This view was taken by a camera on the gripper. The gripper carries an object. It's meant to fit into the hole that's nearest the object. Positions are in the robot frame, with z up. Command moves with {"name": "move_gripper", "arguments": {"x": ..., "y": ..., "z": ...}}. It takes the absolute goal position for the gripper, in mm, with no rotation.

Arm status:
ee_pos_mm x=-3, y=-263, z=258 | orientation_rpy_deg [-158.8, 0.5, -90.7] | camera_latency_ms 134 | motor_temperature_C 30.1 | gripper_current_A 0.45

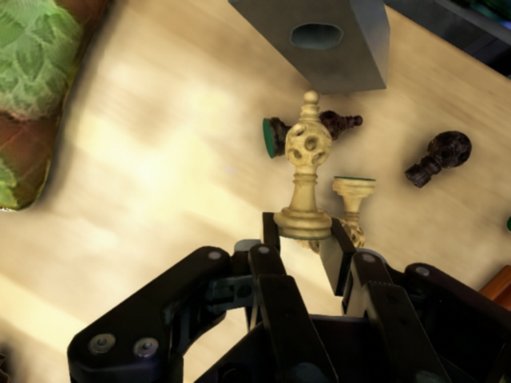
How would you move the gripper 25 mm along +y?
{"name": "move_gripper", "arguments": {"x": -3, "y": -238, "z": 258}}
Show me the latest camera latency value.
134 ms
